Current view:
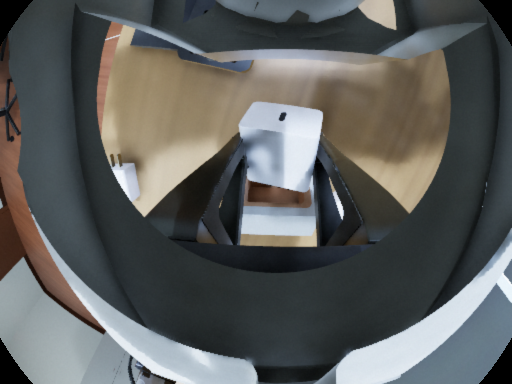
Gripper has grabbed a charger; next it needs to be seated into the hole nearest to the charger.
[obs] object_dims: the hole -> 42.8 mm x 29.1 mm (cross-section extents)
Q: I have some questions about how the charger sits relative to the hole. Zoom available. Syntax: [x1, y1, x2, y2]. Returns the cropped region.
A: [200, 90, 340, 230]
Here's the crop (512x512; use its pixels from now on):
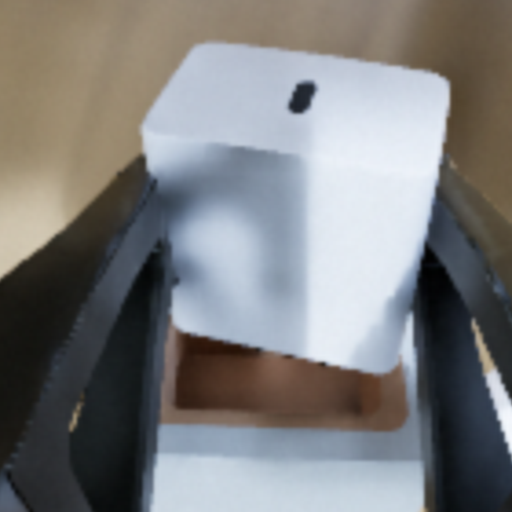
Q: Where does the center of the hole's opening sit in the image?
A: [273, 351]
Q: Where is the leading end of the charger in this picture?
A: [295, 351]
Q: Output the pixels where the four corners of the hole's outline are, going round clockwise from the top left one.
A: [173, 294], [372, 301], [383, 415], [161, 408]
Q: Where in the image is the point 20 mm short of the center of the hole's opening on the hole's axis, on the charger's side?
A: [279, 284]
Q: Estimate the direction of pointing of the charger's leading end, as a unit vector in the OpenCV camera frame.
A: [0.07, 0.58, 0.81]
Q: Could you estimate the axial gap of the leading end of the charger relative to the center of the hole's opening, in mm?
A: 3 mm
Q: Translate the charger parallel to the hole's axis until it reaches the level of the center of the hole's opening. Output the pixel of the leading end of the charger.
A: [293, 361]
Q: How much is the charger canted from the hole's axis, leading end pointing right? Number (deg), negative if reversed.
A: +3
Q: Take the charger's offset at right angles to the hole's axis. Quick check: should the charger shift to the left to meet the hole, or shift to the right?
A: It should shift to the left.
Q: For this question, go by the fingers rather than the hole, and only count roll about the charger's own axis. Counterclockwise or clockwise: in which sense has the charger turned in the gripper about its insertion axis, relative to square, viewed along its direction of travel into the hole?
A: Clockwise
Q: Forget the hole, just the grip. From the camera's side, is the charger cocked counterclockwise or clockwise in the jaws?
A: clockwise
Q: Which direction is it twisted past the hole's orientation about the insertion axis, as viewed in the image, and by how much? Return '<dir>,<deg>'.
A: clockwise,15
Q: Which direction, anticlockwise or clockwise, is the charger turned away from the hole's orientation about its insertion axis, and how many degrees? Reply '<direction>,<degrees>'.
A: clockwise,15
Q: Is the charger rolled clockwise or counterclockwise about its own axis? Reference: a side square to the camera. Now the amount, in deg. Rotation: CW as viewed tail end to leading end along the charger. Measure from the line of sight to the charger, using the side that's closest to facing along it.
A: Clockwise, 12°
